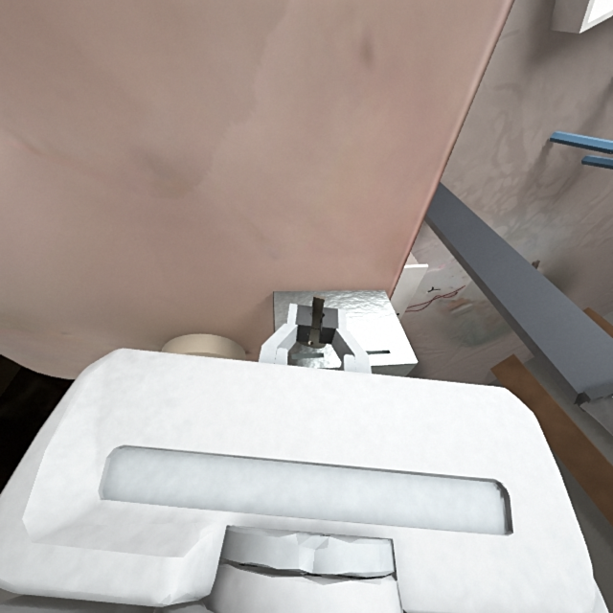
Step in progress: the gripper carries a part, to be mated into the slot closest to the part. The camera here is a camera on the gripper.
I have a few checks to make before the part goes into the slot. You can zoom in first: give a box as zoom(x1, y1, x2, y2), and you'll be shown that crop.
zoom(260, 290, 360, 390)
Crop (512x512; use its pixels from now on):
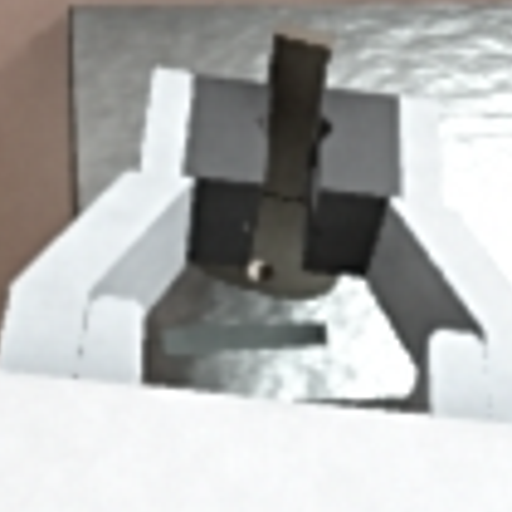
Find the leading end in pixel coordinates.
[257, 284]
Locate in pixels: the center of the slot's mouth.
[246, 337]
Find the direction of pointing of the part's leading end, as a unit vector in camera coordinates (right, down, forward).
[-0.09, 0.65, 0.75]
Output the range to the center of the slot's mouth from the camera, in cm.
18.6 cm
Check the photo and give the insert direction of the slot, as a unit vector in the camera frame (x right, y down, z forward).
[-0.11, 0.66, 0.75]
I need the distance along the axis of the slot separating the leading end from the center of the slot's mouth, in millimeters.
1.9 mm
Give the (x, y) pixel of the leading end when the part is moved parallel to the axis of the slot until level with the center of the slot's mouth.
[255, 290]
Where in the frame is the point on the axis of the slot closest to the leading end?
[248, 331]
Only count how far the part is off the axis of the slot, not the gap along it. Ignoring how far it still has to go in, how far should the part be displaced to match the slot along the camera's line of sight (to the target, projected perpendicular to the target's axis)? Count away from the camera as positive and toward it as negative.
-8.1 mm
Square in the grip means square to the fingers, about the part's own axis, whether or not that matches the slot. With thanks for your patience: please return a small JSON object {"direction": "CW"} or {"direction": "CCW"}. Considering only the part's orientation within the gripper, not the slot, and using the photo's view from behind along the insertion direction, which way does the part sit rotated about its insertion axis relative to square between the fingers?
{"direction": "CW"}
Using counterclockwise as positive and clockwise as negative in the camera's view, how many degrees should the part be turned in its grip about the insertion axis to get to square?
+10°
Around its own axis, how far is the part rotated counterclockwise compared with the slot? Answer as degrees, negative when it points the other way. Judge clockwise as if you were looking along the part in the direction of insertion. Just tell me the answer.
-21
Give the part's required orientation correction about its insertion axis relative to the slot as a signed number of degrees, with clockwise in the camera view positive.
-21°
